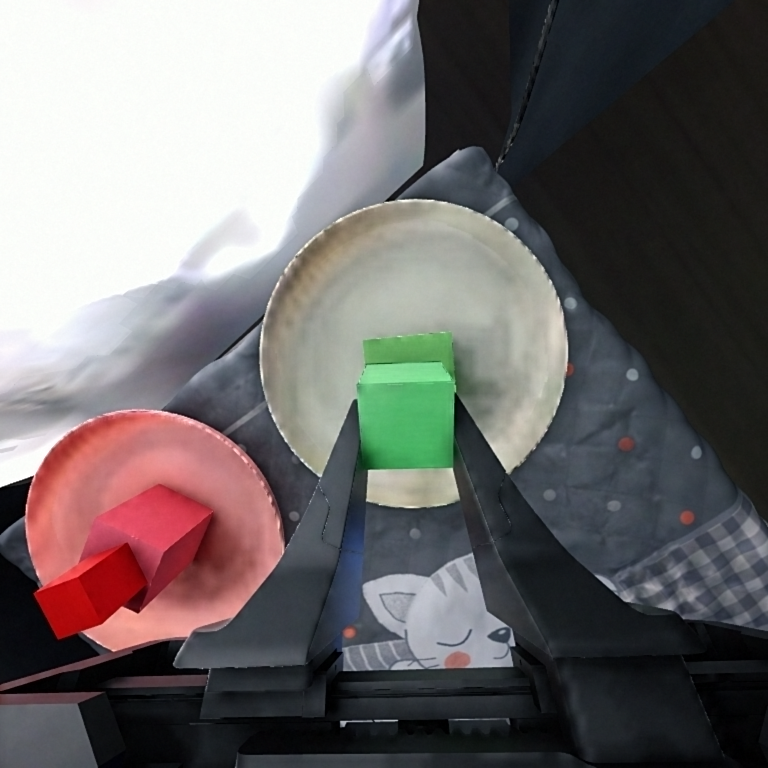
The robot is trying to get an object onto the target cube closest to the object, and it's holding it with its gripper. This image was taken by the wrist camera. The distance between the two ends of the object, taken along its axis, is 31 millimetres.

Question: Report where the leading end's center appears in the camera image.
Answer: [404, 397]
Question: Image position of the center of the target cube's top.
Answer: [410, 380]
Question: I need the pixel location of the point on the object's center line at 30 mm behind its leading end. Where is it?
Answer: [406, 426]
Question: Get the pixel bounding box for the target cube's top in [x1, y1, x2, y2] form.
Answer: [362, 331, 457, 426]
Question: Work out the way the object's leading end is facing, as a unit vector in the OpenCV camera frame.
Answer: [0.03, -0.27, 0.96]
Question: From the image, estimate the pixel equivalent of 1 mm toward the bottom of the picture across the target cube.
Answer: 1.8
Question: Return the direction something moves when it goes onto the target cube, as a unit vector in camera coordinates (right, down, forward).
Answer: [0.06, -0.11, 0.99]
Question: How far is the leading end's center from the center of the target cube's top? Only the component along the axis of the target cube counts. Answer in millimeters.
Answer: Unclear when looking along the axis: roughly 36 to 53 mm. A look from the side would settle it.
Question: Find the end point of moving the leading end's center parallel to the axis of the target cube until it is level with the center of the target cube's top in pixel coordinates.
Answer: [403, 386]
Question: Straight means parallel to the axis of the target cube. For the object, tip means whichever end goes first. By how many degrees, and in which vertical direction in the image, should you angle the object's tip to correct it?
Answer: 10° down
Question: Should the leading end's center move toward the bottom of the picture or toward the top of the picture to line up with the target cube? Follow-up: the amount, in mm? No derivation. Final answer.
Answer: Up, 3.5 mm
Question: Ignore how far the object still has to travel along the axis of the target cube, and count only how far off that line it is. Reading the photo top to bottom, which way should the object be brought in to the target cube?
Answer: Toward the top
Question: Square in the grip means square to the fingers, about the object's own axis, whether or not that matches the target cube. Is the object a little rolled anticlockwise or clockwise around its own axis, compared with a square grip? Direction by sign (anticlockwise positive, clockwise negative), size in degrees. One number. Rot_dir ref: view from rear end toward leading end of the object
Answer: -3
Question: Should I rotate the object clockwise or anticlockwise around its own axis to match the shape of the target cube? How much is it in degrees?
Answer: Anticlockwise, 3°
